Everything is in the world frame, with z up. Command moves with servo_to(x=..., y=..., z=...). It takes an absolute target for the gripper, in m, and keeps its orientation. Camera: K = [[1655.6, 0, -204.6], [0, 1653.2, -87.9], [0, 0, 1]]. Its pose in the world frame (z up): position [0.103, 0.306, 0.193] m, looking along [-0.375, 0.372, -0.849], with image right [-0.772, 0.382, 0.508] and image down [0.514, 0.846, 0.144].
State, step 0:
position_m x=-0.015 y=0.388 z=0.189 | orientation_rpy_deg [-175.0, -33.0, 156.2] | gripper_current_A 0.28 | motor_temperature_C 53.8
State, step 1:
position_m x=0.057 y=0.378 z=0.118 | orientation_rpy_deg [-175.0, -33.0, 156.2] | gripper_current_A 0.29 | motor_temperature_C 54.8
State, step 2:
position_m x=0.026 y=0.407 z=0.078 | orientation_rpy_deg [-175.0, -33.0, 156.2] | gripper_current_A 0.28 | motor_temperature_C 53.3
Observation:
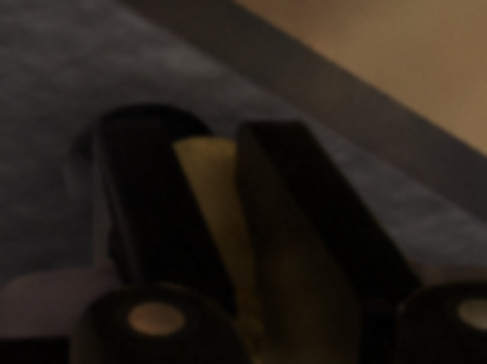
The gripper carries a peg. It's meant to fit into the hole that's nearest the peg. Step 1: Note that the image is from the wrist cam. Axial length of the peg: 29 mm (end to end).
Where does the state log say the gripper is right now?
x=0.026 y=0.407 z=0.078

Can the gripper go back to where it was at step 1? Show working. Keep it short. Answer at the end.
Now at x=0.026 y=0.407 z=0.078
Move by x=0.031 y=-0.029 z=0.040
x: 0.026 + 0.031 = 0.057
y: 0.407 - 0.029 = 0.378
z: 0.078 + 0.040 = 0.118
Answer: servo_to(x=0.057, y=0.378, z=0.118)

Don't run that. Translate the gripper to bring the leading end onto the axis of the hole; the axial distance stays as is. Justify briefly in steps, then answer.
Now at x=0.026 y=0.407 z=0.078
Move by x=0.004 y=-0.001 z=-0.004
x: 0.026 + 0.004 = 0.030
y: 0.407 - 0.001 = 0.406
z: 0.078 - 0.004 = 0.074
Answer: servo_to(x=0.030, y=0.406, z=0.074)
